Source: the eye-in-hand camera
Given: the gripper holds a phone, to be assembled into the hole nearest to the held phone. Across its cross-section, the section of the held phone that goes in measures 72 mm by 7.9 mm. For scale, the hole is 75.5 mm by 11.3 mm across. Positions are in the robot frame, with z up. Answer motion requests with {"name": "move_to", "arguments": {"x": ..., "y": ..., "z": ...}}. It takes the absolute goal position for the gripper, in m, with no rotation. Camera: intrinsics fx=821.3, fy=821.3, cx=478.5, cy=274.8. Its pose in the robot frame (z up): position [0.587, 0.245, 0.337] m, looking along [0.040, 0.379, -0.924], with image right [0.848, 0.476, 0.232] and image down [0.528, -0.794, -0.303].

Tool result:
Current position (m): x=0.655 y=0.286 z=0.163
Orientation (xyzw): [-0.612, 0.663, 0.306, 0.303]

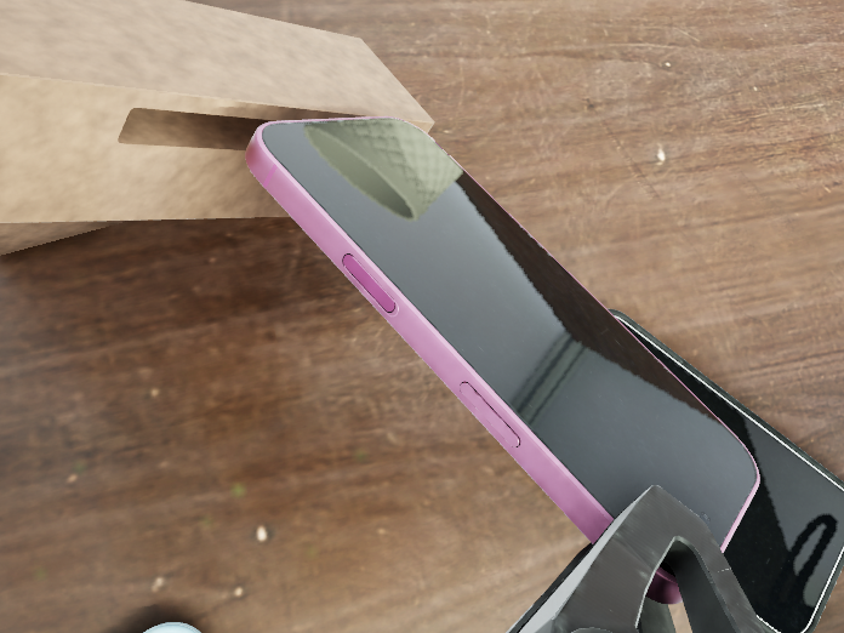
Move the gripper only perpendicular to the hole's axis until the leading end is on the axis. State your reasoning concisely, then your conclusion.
Now at x=0.655 y=0.286 z=0.163
Move by x=-0.007 y=-0.016 z=-0.005
x: 0.655 - 0.007 = 0.648
y: 0.286 - 0.016 = 0.270
z: 0.163 - 0.005 = 0.158
Answer: {"name": "move_to", "arguments": {"x": 0.648, "y": 0.270, "z": 0.158}}
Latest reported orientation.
[-0.612, 0.663, 0.306, 0.303]
